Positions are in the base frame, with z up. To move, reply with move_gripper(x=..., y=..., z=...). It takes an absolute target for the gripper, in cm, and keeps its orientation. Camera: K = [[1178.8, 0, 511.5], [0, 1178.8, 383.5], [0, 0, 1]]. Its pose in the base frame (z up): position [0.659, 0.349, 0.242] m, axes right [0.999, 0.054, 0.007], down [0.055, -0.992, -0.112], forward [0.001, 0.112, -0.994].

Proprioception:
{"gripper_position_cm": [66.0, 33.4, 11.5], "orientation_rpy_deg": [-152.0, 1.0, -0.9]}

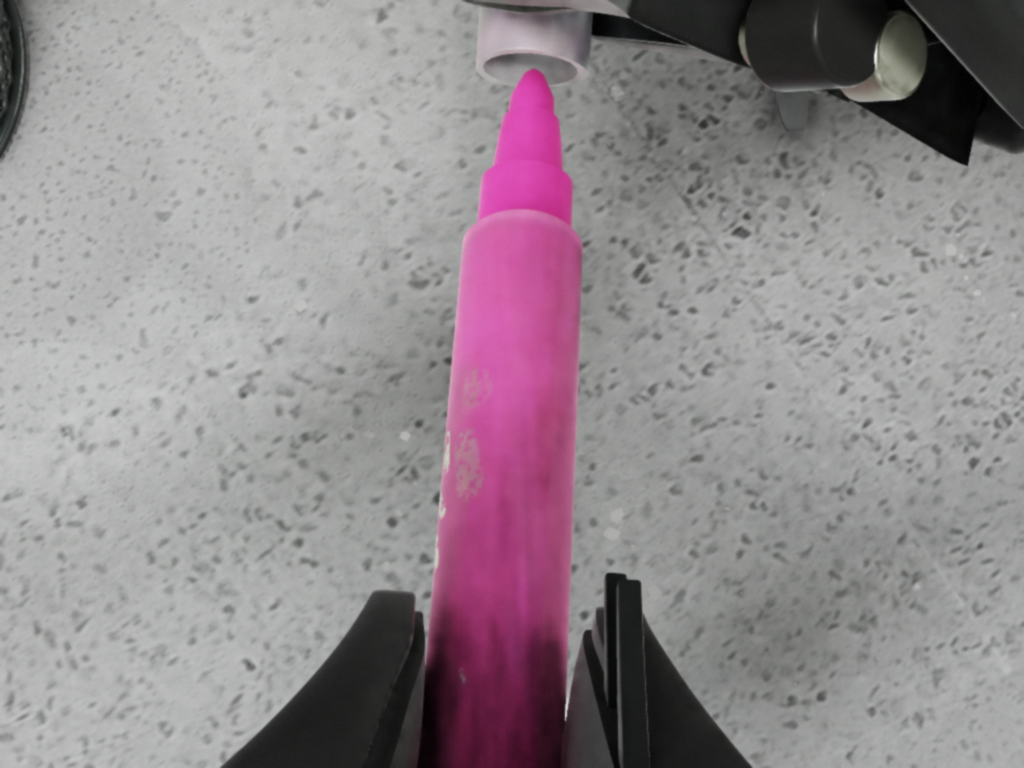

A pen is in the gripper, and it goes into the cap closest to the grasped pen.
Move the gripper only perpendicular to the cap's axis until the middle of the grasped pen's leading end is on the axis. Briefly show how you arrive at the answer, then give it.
Now at [66.0, 33.4, 11.5]
Move by [0.0, 0.0, -0.1]
x: 66.0 + 0.0 = 66.0
y: 33.4 + 0.0 = 33.4
z: 11.5 - 0.1 = 11.4
Answer: move_gripper(x=66.0, y=33.4, z=11.4)
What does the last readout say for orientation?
[-152.0, 1.0, -0.9]
